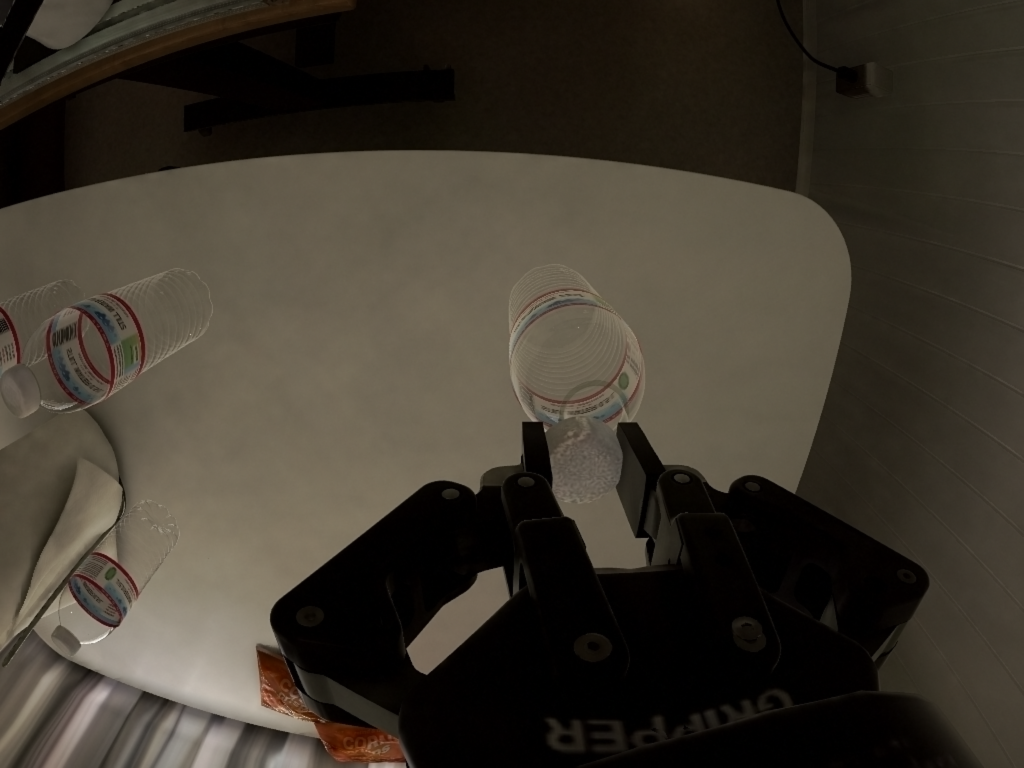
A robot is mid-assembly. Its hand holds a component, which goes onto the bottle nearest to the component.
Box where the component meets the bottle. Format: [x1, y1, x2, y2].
[500, 330, 710, 540]
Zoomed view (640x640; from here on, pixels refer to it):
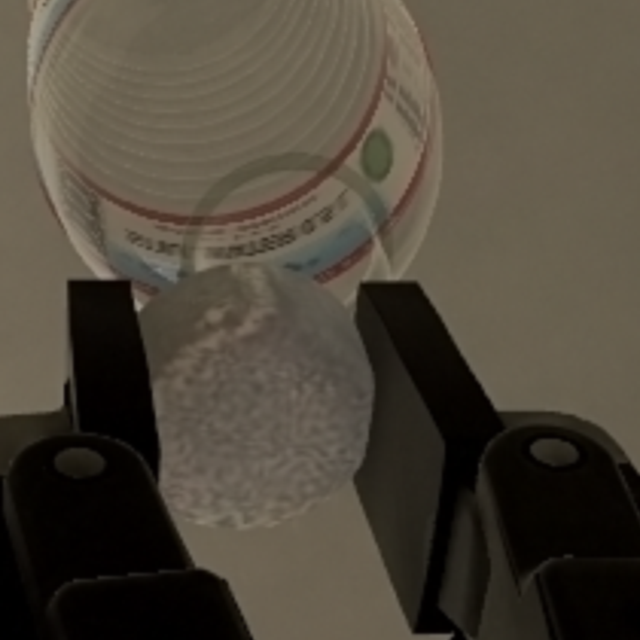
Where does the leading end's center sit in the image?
(237, 374)
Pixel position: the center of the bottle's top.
(302, 293)
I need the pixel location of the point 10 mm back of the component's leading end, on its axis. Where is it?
(250, 422)
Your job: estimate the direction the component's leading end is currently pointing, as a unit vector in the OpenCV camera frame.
[-0.02, -0.39, 0.92]
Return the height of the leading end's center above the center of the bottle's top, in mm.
16.8
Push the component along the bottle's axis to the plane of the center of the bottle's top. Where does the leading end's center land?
(218, 304)
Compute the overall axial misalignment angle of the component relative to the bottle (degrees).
1
